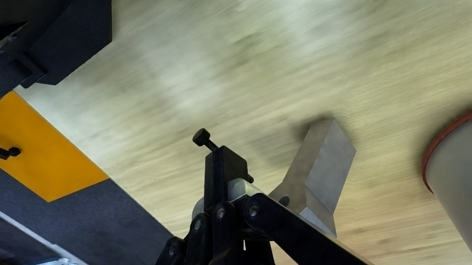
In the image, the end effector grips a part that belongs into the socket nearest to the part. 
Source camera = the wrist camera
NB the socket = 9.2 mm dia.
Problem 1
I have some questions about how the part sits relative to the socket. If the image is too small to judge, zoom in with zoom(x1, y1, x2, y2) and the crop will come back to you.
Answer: zoom(210, 150, 310, 250)
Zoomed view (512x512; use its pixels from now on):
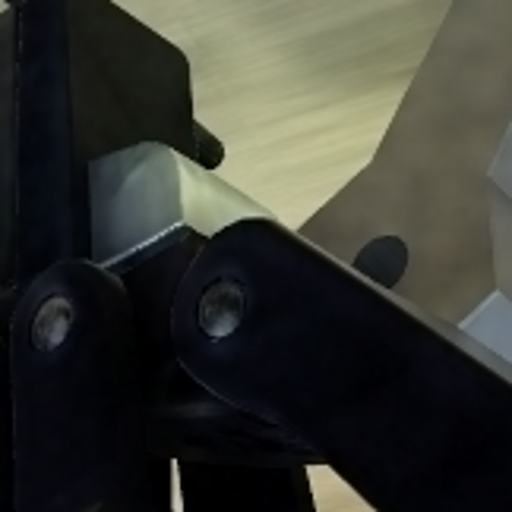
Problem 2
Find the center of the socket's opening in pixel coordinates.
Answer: (378, 265)
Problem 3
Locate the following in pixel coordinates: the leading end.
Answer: (215, 159)
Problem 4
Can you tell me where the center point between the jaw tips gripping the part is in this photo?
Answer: (83, 34)
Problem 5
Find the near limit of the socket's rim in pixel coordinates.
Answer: (397, 282)
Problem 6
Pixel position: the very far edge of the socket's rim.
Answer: (360, 249)
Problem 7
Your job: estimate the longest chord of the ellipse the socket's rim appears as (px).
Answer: 70
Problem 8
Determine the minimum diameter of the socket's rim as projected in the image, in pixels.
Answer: 49
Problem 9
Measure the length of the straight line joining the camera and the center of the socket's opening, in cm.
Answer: 18.8 cm
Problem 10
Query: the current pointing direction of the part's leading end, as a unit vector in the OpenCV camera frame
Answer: [0.67, 0.63, 0.39]
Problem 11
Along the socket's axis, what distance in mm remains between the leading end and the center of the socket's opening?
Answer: 31.3 mm
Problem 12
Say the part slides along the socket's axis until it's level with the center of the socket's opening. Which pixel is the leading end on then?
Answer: (358, 294)
